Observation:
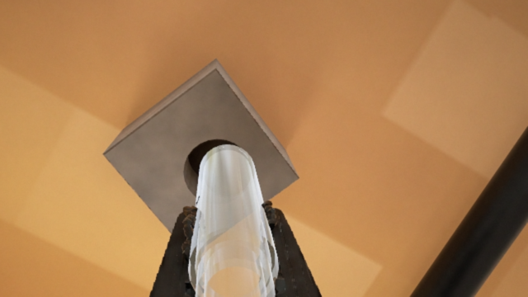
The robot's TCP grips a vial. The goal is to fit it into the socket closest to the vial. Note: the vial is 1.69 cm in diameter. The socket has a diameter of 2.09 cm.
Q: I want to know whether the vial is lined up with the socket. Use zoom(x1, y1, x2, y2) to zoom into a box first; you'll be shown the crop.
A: zoom(140, 90, 310, 260)
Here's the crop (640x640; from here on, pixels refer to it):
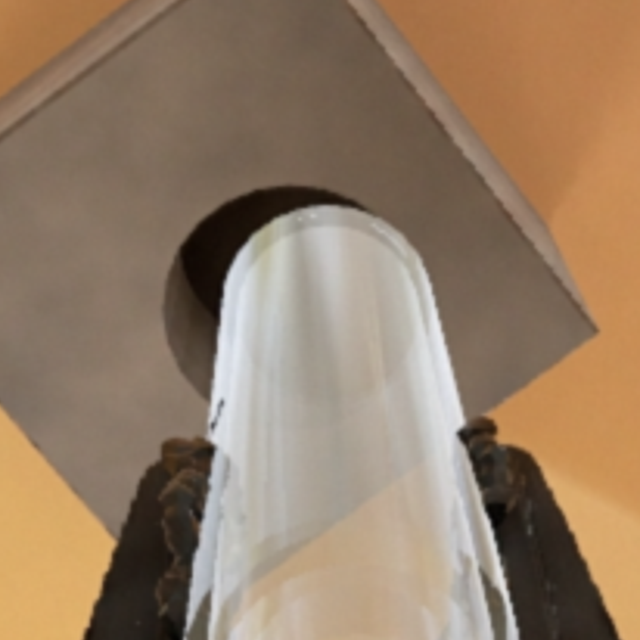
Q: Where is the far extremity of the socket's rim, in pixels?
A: [295, 431]
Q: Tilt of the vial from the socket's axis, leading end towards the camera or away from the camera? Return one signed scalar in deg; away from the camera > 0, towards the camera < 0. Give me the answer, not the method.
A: 0
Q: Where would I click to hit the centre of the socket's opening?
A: [291, 309]
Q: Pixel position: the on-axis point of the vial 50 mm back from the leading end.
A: [343, 537]
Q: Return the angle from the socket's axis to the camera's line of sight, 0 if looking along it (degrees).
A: 16°
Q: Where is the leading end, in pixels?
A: [327, 303]
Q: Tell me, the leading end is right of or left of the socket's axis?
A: right
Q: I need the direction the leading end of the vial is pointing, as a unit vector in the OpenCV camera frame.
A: [-0.08, -0.23, 0.97]
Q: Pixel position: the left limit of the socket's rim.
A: [162, 314]
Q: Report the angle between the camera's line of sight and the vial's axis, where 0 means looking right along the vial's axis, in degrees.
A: 16°
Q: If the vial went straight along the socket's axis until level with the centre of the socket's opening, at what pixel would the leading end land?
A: [327, 302]
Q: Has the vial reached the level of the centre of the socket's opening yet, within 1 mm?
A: yes
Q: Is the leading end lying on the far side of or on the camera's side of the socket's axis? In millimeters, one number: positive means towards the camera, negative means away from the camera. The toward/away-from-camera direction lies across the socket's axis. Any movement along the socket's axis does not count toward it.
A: 0
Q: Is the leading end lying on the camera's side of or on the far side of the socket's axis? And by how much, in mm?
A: 0 mm
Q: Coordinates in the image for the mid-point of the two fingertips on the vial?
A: [339, 488]
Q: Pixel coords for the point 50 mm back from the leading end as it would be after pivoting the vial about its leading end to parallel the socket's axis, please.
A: [341, 540]
